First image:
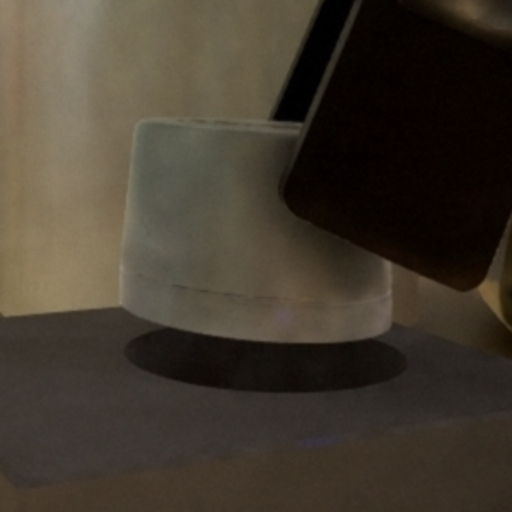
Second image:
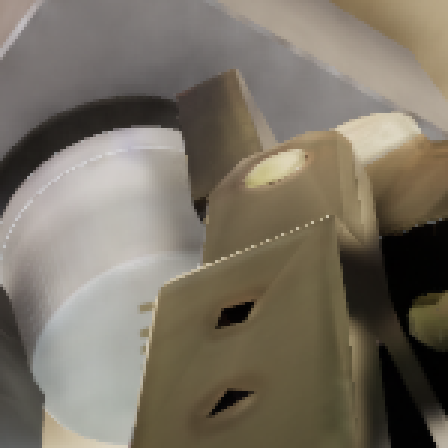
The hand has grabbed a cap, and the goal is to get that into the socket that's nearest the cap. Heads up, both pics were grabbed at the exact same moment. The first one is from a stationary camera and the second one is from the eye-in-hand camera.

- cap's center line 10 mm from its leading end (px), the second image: [140, 287]
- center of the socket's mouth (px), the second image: [109, 204]
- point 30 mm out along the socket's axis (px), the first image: [257, 99]
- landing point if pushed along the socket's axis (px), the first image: [253, 352]
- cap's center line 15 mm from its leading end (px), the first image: [257, 181]
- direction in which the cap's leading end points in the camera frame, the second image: [-0.15, -0.61, 0.78]
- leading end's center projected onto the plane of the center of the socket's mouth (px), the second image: [113, 209]
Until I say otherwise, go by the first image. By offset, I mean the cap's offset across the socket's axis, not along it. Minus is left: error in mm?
-1.1 mm
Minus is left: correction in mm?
1.1 mm
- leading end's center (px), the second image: [122, 236]
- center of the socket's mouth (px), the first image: [262, 352]
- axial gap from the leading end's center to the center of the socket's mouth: 5.2 mm
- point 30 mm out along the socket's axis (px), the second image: [170, 377]
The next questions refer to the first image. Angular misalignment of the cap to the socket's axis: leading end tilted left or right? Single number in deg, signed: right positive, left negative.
-3
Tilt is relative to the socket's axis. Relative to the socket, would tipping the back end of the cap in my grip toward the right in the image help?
No
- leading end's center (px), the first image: [252, 308]
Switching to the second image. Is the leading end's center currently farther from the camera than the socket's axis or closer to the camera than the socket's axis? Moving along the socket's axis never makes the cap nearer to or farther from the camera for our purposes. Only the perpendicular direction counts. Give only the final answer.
farther
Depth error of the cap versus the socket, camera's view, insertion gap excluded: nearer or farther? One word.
farther
